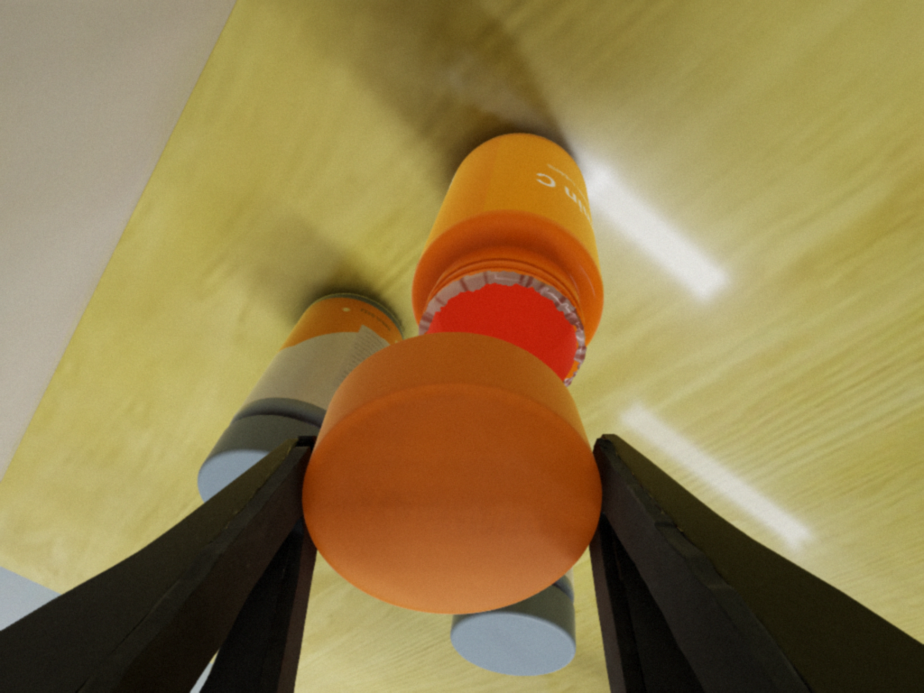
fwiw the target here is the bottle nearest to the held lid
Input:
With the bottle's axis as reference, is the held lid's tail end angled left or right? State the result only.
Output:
right

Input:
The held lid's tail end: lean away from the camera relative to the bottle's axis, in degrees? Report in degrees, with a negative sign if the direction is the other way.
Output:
-10.2

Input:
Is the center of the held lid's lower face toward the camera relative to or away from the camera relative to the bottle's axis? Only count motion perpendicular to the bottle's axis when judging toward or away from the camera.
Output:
away

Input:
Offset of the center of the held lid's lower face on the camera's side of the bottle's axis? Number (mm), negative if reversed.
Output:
-2.3

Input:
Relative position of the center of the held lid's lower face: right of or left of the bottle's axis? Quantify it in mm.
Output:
6.9 mm left

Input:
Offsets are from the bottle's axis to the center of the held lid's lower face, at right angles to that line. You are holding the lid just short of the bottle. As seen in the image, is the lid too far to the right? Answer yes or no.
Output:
No

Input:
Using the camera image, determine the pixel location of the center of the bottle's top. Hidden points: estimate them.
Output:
x=500, y=348

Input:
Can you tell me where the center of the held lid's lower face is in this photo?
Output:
x=452, y=447

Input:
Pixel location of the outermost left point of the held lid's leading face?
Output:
x=323, y=436

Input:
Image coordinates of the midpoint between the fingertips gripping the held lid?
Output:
x=453, y=463

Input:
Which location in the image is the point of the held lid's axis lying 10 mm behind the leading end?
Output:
x=452, y=482

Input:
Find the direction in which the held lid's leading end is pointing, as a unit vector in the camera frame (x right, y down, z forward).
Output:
[-0.02, -0.44, 0.90]

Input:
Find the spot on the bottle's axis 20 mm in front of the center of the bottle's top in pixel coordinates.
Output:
x=494, y=403

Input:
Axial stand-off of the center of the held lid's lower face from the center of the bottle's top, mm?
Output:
32.0 mm

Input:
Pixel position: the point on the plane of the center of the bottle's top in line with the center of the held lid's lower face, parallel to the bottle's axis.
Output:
x=471, y=351
